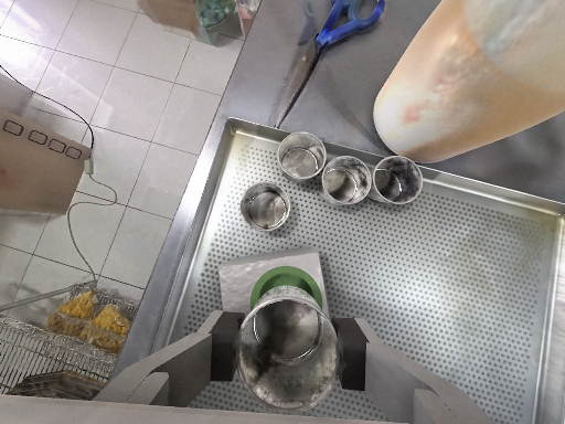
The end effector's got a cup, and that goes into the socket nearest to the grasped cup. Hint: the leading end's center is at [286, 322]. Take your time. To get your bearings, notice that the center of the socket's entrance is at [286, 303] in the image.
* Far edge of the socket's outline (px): [287, 333]
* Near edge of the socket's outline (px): [284, 273]
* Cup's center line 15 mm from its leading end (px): [287, 339]
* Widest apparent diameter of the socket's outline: 61 px
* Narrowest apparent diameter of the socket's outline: 57 px
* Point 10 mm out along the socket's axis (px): [286, 309]
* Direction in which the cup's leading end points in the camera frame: [0.02, 0.14, 0.99]
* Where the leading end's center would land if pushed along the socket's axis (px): [285, 299]

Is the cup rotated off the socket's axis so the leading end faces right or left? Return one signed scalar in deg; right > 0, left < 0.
0.9

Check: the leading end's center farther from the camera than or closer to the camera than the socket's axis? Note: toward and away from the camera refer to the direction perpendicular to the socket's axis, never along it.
Closer

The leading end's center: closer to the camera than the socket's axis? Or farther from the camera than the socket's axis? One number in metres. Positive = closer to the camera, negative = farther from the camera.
0.0024
